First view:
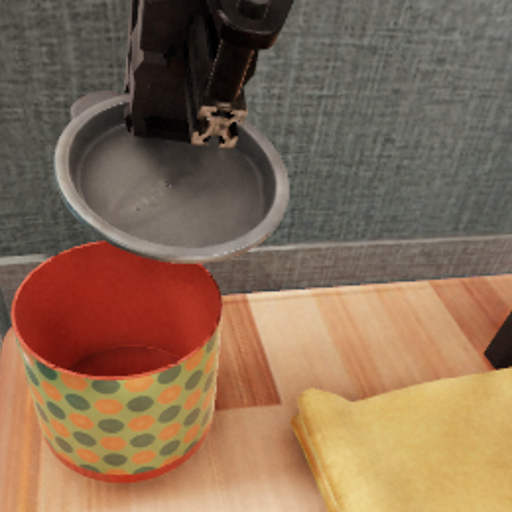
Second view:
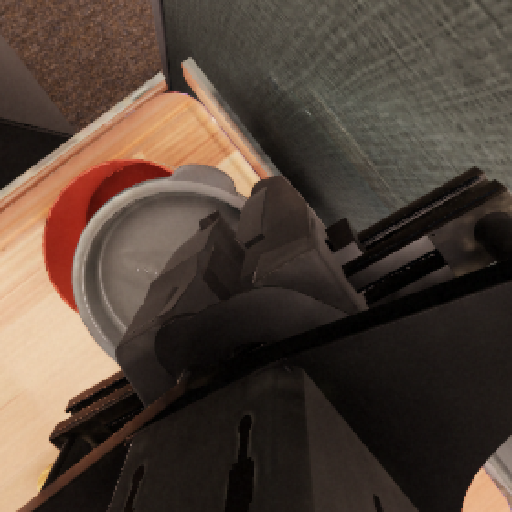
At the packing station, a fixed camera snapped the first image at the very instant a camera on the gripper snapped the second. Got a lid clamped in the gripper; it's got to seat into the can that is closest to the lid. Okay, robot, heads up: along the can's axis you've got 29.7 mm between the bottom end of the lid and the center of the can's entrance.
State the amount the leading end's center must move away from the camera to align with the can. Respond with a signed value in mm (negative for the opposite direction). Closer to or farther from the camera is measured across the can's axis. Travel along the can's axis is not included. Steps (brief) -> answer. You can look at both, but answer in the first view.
The first view: leading end at (172, 184), can at (118, 300)
The second view: leading end at (185, 277), can at (127, 242)
Let g be the gap along the axis, d the offset away from the first view's camera, and s the offset to the right in the first view
s ≈ 17.3 mm
In the first view it looks 32.1 mm out along the axis: 0.75 g + 0.66 d - 0.04 s = 32.1
In the second view it looks -4.6 mm out along the axis: 0.25 g - 0.95 d + 0.19 s = -4.6
Solving: g = 29.6 mm, d = 16.1 mm
Final answer: -16.1
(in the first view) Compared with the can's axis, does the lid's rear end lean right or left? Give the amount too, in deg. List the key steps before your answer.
Leading end at (172, 184)
10 mm back along its center line: (177, 157)
If it were straight, that would be at (172, 151)
The difference has a component of 4.1 px right
At about 3.62 px/mm, that's 4.1 / 3.62 = 1.1 mm
Its rear end leans asin(1.1 / 10) = 6° that way, so its leading end points left
Final answer: Right, 6°
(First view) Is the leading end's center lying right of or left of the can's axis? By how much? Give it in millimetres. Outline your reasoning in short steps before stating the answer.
Leading end at (172, 184), can at (118, 300)
Gap along the axis ≈ 29.7 mm
Pushed straight in, it lands at (172, 265)
Its miss has a component of 54.8 px right
Scale that way ≈ 3.17 px/mm
Offset = 54.8 / 3.17 = 17.3 mm
Final answer: Right, 17.3 mm
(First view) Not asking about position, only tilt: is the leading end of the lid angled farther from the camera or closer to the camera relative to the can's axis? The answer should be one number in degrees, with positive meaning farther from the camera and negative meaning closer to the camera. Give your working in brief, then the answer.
If it were straight, the lid would be seen about 60° from end-on
It's seen about 47° from end-on
Its rear end leans 60 - 47 = 13° closer to the camera, so its leading end points farther from the camera
Final answer: 13
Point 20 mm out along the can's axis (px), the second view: (116, 254)
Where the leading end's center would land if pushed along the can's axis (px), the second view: (188, 255)
